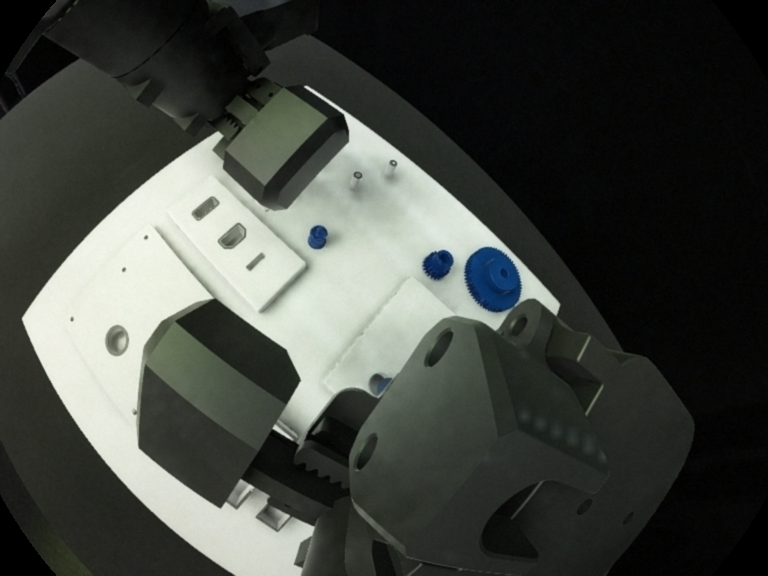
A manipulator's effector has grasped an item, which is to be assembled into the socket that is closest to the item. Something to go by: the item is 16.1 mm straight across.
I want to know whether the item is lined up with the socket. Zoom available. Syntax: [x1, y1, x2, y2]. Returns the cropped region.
[340, 330, 440, 430]
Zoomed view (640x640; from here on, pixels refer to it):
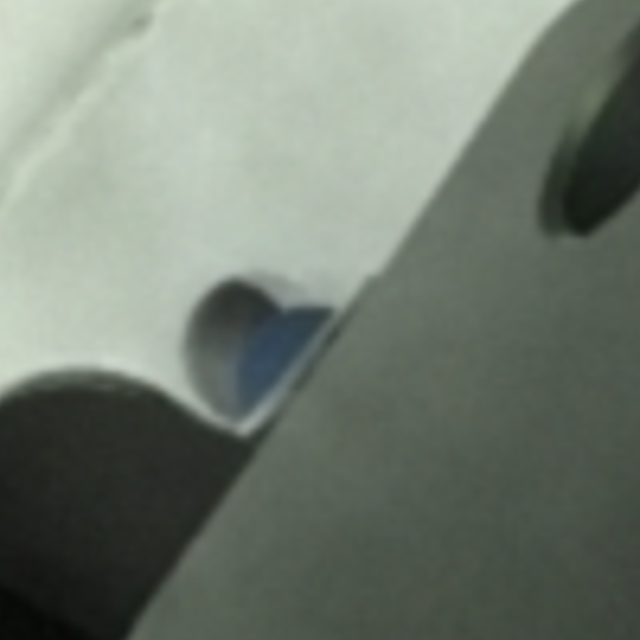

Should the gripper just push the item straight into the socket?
Not yet. Swing the item's rear end 7° up in the image and 2° away from the camera, pivoting on its leading end. Move the item 3.2 mm up in the image and 3.5 mm toward the camera. Then guide it straight in.
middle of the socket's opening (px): (260, 350)
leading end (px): (309, 380)
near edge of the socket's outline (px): (183, 350)
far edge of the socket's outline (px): (336, 349)
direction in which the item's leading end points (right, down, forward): [-0.27, 0.19, 0.94]
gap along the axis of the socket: 5.8 mm
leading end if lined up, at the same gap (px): (277, 349)
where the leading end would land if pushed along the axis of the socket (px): (292, 379)
